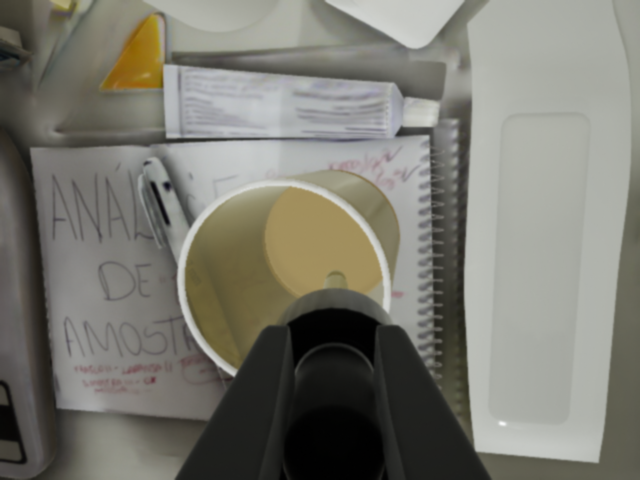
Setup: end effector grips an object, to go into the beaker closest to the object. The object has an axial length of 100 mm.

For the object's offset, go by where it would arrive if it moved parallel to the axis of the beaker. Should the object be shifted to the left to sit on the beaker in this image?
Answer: Yes

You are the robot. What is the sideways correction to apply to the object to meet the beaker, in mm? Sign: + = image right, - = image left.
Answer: -17.4 mm

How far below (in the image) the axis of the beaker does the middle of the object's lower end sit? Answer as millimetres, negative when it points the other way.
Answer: -4.5

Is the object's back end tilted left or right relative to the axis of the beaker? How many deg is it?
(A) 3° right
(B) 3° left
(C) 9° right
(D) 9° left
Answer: C

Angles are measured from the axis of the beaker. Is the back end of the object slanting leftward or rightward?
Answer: It slants rightward.

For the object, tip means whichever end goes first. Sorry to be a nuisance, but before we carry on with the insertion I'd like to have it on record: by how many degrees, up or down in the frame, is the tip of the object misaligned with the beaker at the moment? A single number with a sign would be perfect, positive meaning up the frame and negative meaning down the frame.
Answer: -2°

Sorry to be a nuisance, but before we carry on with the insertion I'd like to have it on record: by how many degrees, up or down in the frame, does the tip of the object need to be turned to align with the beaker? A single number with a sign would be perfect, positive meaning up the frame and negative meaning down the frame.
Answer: +2°
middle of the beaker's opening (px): [279, 289]
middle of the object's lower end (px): [335, 278]
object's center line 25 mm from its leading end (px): [335, 299]
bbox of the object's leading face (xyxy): [326, 268, 345, 287]
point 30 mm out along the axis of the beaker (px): [247, 321]
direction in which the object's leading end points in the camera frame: [0.03, -0.14, 0.99]
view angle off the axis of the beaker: 21°
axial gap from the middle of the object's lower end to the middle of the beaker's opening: 0.9 mm
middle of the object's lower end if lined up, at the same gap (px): [278, 290]
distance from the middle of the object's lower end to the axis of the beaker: 18.0 mm
